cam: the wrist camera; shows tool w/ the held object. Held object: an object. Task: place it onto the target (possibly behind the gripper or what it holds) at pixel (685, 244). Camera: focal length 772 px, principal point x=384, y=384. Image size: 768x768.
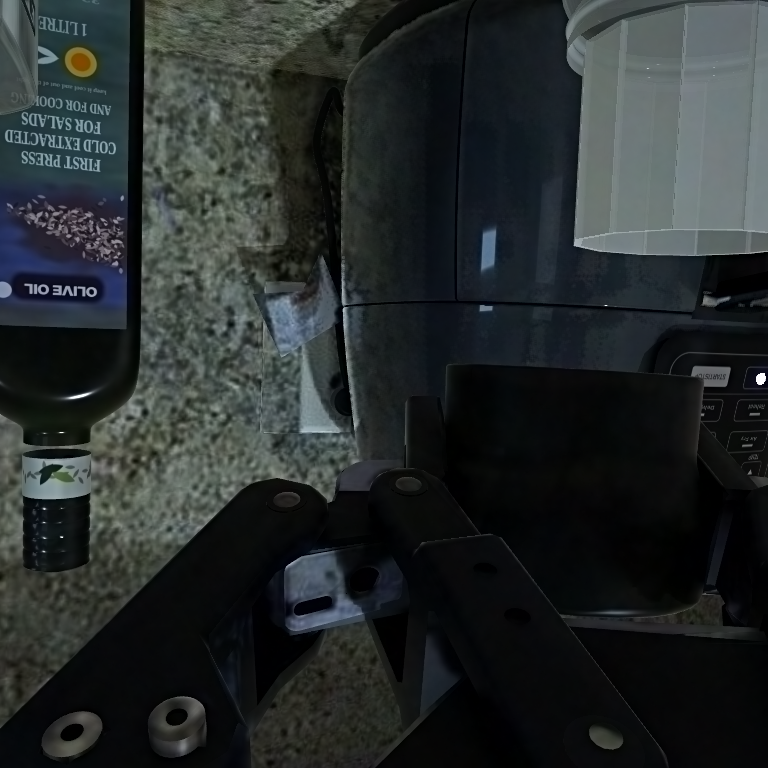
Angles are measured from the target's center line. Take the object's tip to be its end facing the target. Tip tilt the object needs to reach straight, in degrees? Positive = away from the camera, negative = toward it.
-3°
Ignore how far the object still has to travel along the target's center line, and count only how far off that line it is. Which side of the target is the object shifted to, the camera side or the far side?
The camera side, 6.9 mm.
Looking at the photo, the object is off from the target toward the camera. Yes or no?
Yes
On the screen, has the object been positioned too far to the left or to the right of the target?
It has been positioned too far to the left.
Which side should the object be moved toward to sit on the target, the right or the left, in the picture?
right
